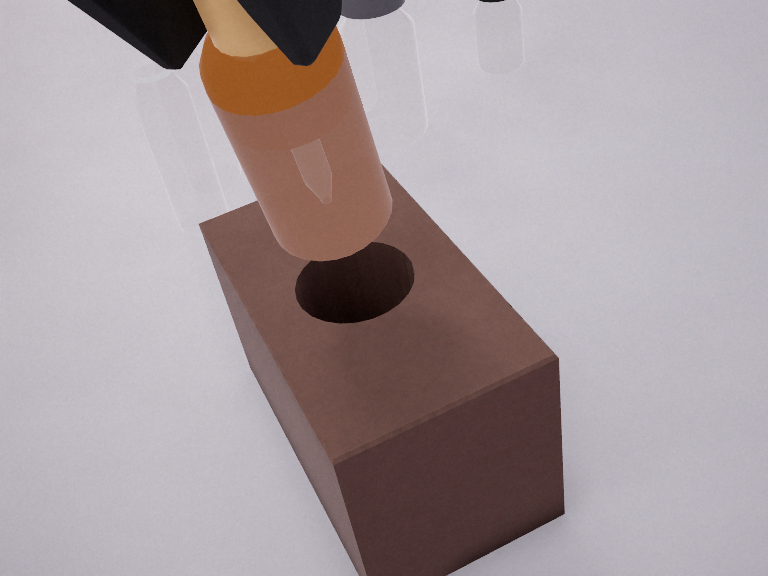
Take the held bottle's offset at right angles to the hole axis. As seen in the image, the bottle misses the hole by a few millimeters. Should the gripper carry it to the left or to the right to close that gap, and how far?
To the right, 1 mm

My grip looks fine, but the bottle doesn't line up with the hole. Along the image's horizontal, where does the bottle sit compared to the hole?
To the left of it.

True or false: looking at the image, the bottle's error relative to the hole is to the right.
False

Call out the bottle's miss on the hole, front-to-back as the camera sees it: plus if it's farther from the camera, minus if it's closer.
+1 mm

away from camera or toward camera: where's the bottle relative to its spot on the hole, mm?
away from camera, 1 mm

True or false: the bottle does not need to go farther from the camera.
True

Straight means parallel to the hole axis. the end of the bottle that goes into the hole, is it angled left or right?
right

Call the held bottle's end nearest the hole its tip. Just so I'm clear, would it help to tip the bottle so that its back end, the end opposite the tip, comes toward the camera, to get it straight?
No

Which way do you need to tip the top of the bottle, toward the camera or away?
away

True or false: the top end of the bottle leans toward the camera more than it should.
True
